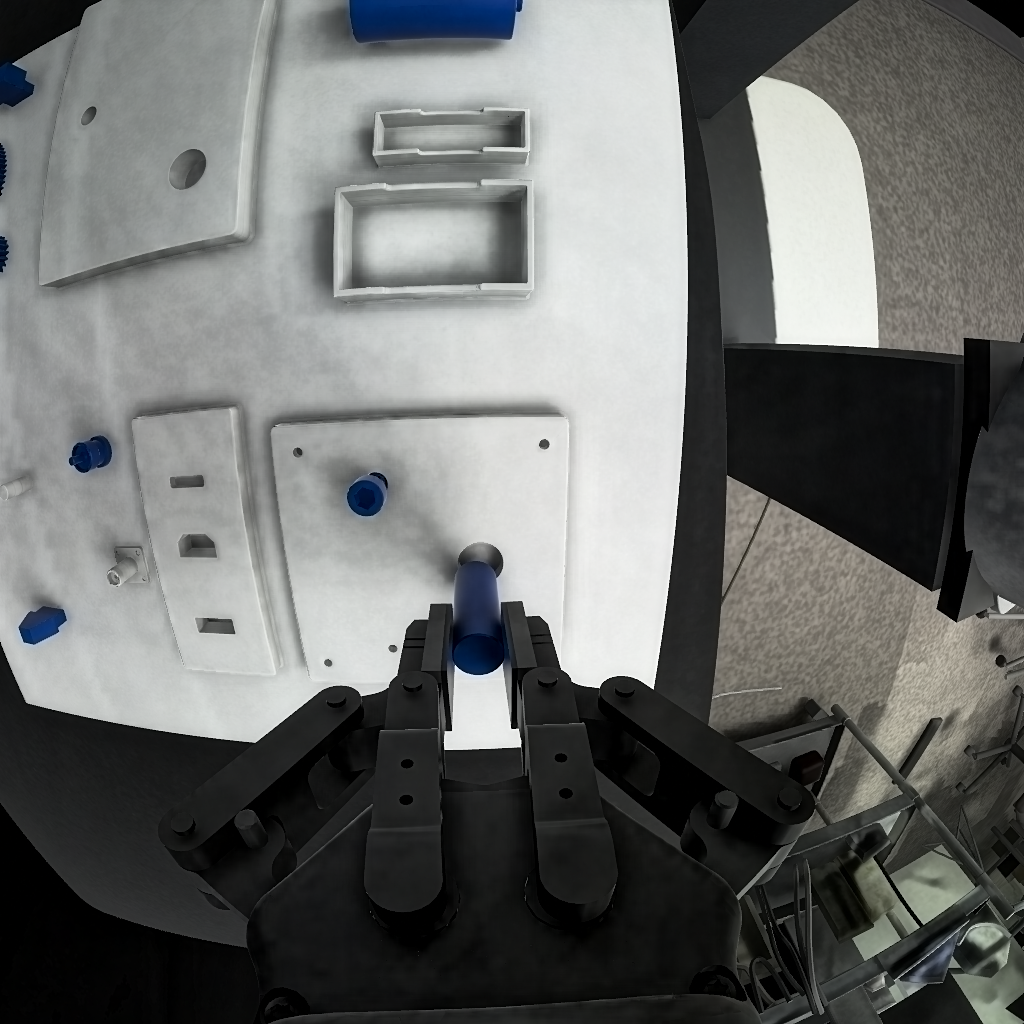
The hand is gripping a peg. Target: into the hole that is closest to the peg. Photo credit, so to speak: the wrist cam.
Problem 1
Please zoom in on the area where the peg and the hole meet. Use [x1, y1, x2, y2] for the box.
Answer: [370, 500, 570, 700]
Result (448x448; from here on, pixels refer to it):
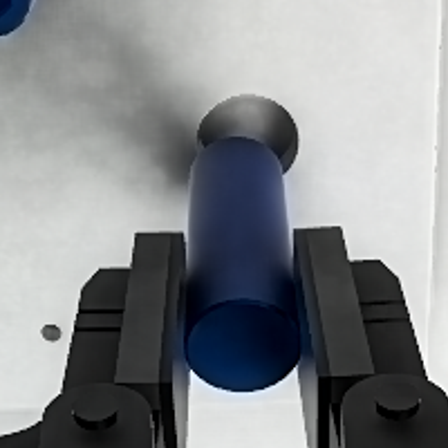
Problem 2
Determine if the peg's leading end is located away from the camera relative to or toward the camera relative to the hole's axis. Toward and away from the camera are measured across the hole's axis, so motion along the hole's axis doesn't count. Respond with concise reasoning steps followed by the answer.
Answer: Leading end at (236, 177), hole at (247, 142)
Gap along the axis ≈ 0.7 mm
Pushed straight in, it lands at (236, 175)
Its miss has a component of 32.1 px away from the camera
Scale that way ≈ 5.34 px/mm
Offset = 32.1 / 5.34 = 6.0 mm
Answer: Away
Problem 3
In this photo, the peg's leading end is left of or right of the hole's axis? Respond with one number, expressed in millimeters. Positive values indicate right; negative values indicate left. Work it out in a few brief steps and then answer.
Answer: Leading end at (236, 177), hole at (247, 142)
Gap along the axis ≈ 0.7 mm
Pushed straight in, it lands at (236, 175)
Its miss has a component of 12.9 px left
Scale that way ≈ 5.84 px/mm
Offset = 12.9 / 5.84 = 2.2 mm
Answer: -2.2
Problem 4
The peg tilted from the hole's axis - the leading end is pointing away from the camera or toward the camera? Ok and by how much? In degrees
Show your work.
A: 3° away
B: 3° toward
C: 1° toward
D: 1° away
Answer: If it were straight, the peg would be seen about 25° from end-on
It's seen about 28° from end-on
Its rear end leans 28 - 25 = 3° away from the camera, so its leading end points toward the camera
Answer: B
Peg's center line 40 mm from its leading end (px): (241, 311)
